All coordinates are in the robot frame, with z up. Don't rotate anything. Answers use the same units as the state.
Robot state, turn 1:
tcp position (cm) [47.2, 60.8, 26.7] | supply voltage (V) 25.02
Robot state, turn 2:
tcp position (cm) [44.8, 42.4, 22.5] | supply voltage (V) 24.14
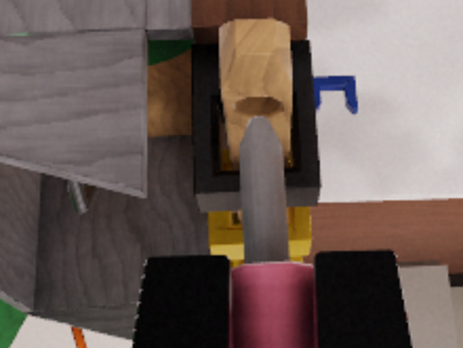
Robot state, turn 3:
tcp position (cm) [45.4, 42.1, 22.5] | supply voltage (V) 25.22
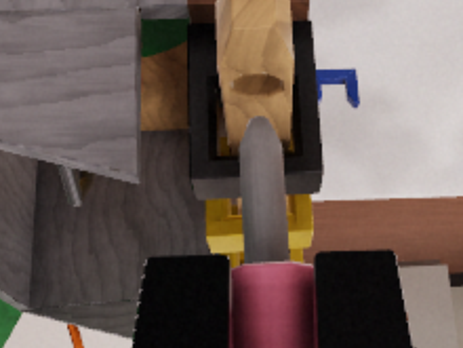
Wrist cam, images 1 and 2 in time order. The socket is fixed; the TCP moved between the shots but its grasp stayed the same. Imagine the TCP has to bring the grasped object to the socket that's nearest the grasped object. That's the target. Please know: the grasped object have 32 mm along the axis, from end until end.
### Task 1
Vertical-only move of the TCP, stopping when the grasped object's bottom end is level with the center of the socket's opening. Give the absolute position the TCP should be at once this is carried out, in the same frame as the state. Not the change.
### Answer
[45.4, 42.1, 22.0]
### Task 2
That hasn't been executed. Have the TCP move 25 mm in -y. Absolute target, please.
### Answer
[45.4, 39.6, 22.5]
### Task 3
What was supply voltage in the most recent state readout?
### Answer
25.22 V
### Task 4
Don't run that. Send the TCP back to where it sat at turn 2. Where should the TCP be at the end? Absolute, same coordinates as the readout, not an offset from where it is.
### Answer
[44.8, 42.4, 22.5]
